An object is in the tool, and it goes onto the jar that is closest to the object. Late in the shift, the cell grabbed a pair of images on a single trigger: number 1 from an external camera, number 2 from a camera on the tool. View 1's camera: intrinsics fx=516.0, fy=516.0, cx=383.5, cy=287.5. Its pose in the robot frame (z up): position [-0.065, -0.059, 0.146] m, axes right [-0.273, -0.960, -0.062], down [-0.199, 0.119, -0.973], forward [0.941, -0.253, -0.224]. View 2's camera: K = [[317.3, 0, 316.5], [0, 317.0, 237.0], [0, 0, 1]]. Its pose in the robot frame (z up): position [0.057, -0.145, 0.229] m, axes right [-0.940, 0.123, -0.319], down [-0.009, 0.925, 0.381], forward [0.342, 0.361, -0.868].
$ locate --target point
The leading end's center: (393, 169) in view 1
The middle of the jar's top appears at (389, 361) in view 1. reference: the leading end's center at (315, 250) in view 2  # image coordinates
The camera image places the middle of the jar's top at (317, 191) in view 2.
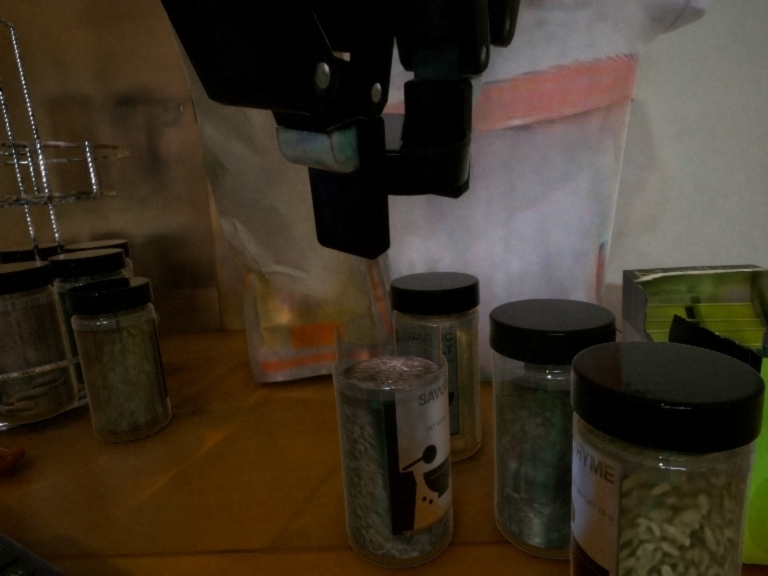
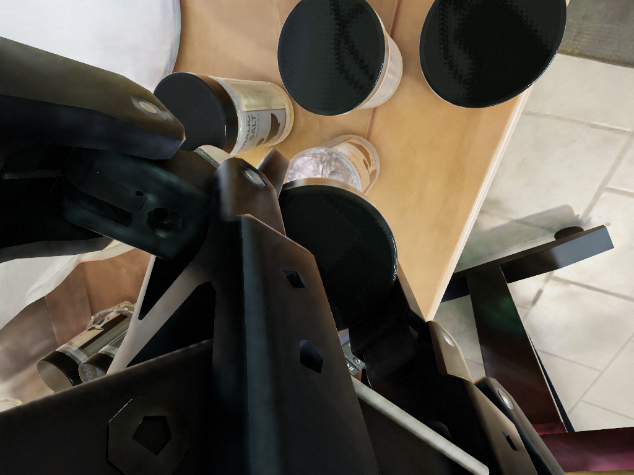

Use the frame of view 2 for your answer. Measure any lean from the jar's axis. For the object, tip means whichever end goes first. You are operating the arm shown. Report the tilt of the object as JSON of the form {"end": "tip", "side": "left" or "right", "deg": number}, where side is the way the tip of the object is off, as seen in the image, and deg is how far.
{"end": "tip", "side": "left", "deg": 19}

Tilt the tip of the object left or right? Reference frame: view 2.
Right

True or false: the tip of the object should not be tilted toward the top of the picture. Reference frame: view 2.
False

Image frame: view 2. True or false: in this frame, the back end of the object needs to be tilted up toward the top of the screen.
False
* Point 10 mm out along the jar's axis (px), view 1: (387, 335)
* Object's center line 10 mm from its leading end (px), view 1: (395, 136)
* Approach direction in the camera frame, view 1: [0.06, 0.97, 0.22]
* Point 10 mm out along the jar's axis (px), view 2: (311, 196)
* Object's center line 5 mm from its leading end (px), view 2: (315, 257)
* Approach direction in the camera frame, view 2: [0.32, -0.38, 0.87]
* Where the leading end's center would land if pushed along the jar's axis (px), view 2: (361, 191)
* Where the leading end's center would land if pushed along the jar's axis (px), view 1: (405, 384)

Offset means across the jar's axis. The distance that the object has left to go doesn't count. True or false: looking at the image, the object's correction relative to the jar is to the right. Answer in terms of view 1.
False

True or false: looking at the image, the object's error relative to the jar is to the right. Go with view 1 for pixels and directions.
True

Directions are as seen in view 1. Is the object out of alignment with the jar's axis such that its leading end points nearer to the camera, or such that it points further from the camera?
Further

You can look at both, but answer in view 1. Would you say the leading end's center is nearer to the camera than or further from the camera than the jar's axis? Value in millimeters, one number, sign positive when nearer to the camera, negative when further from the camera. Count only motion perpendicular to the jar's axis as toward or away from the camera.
22.5

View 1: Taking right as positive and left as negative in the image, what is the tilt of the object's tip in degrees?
-6°
